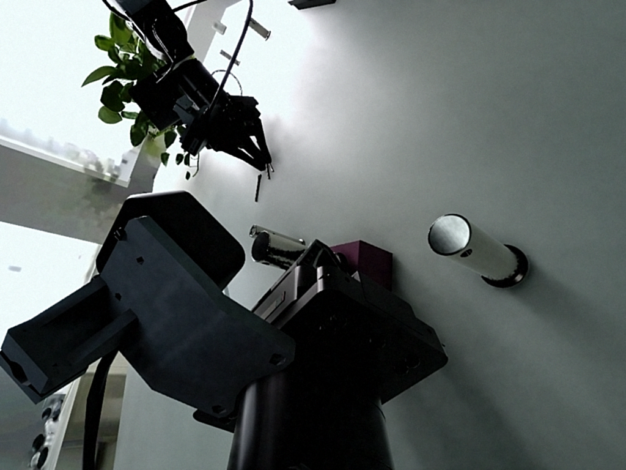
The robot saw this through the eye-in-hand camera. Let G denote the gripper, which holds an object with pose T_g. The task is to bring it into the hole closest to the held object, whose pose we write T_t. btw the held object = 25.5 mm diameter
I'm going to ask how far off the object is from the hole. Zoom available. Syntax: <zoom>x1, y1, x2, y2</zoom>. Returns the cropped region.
<zoom>230, 190, 370, 330</zoom>
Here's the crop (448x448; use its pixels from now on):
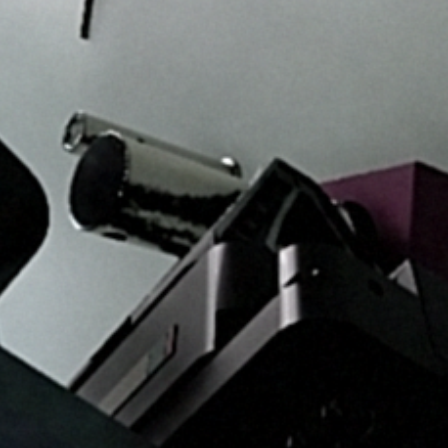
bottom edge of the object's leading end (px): (309, 306)
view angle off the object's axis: 46°
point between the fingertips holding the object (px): (256, 214)
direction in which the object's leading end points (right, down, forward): [0.72, 0.29, 0.62]
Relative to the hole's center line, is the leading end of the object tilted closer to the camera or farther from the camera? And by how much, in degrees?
farther, 4°
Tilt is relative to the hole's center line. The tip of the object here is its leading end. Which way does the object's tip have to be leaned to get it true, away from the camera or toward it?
Toward
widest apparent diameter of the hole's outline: 112 px
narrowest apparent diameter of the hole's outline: 74 px
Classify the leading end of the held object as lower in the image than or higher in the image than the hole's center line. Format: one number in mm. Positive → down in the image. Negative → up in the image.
0.6
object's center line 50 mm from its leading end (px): (156, 200)
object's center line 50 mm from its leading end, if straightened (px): (147, 200)
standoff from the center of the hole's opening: 3.7 mm
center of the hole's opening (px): (336, 254)
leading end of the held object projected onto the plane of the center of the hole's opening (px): (336, 257)
